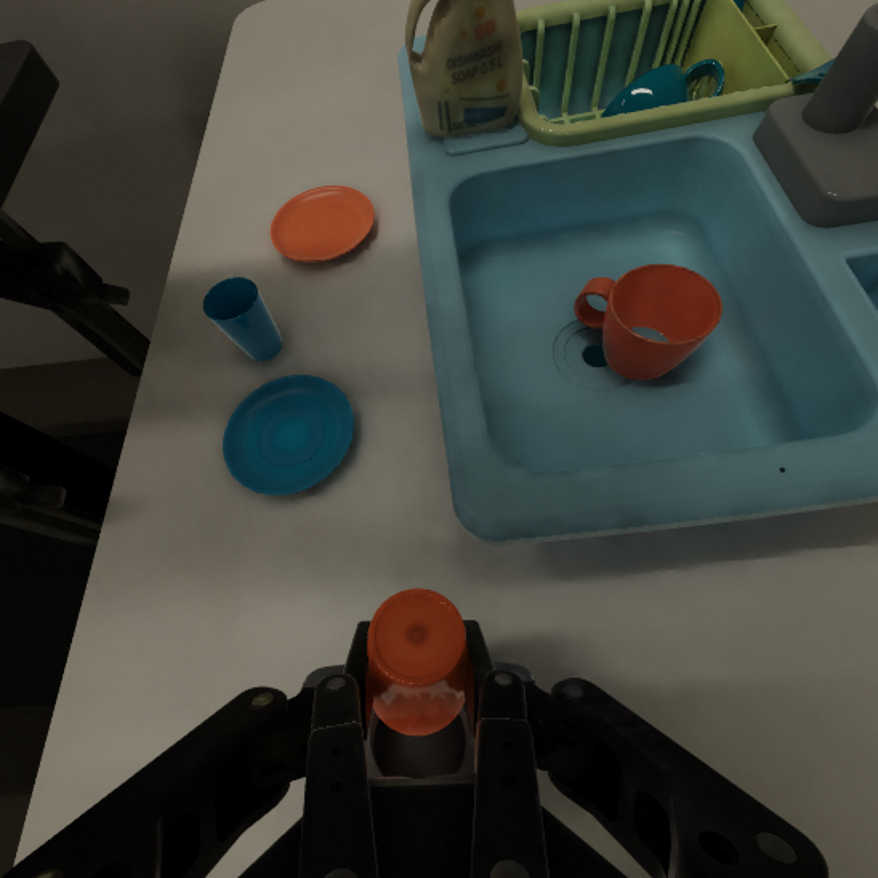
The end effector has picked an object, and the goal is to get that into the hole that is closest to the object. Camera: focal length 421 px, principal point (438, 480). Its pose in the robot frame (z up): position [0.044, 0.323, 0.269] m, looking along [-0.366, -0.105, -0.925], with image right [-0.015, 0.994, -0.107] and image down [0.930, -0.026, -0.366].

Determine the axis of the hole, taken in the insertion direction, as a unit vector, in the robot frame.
[0.33, -0.12, -0.94]
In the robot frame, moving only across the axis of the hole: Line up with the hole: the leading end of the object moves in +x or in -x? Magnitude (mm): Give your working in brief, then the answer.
Move right ≈ 0.9 mm, along [-0.01, 0.99, -0.13]
Move down in the image ≈ 15.4 mm, along [0.94, 0.05, 0.32]
x: 0.9 × -0.01 + 15.4 × 0.94 = 14.5 mm
=> +x, 14.5 mm
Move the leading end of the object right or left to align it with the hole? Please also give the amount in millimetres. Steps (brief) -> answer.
Leading end at (418, 677), hole at (419, 731)
Gap along the axis ≈ 20.8 mm
Pushed straight in, it lands at (418, 691)
Its miss has a component of 2.0 px left
Scale that way ≈ 2.31 px/mm
Offset = 2.0 / 2.31 = 0.9 mm
=> Right, 0.9 mm
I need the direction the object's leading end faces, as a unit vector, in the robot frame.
[0.30, -0.13, -0.95]
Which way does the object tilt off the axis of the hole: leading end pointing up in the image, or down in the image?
Up
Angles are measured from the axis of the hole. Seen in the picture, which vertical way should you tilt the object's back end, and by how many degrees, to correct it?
Up, 2°
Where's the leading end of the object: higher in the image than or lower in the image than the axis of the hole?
Higher
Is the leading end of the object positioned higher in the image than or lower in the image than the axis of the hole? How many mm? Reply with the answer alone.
Higher, 15.4 mm
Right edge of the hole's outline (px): (469, 731)
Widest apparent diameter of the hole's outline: 114 px
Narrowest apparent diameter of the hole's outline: 99 px
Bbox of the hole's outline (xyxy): [369, 678, 468, 792]
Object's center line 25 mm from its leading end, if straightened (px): (417, 657)
